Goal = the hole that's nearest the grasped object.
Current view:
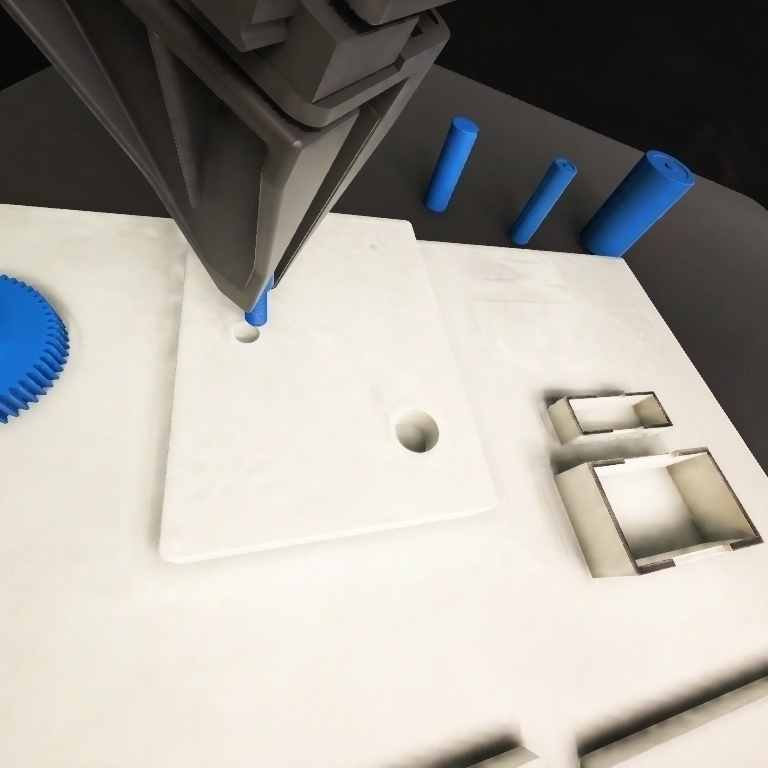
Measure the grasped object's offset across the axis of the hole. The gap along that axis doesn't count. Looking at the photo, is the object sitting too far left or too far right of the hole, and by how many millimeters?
Too far right, 4 mm

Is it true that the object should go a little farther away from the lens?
No

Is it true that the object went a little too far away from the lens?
Yes
